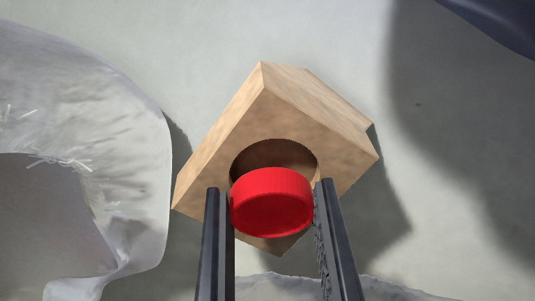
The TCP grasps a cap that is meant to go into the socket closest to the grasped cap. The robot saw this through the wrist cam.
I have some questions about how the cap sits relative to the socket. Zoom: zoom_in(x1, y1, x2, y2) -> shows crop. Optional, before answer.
zoom_in(160, 80, 350, 270)
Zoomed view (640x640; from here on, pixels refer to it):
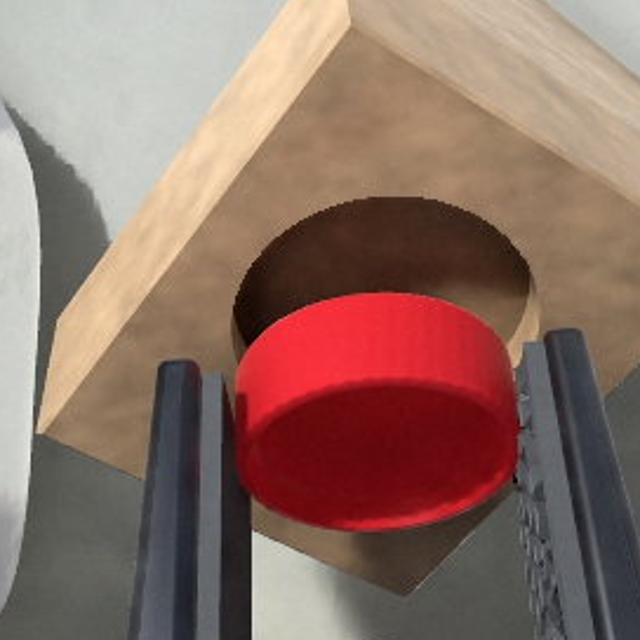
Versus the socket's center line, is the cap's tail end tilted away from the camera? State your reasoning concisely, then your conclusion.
If it were straight, the cap would be seen about 39° from end-on
It's seen about 55° from end-on
Its tail end leans 55 - 39 = 16° away from the camera, so its leading end points toward the camera
Answer: Yes
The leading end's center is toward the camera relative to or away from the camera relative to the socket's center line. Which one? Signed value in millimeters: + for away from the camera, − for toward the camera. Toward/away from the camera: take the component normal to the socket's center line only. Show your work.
Leading end at (373, 373), socket at (386, 328)
Gap along the axis ≈ 8.8 mm
Pushed straight in, it lands at (367, 325)
Its miss has a component of 4.7 px toward the camera
Scale that way ≈ 6.92 px/mm
Offset = 4.7 / 6.92 = 0.7 mm
Answer: -0.7
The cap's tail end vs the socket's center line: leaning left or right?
Left
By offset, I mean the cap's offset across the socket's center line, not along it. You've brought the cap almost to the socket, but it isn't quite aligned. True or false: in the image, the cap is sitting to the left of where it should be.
True
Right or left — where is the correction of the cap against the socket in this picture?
Right
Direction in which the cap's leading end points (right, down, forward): [-0.06, -0.75, 0.66]
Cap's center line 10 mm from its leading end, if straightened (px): (380, 432)
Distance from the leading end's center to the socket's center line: 2.3 mm
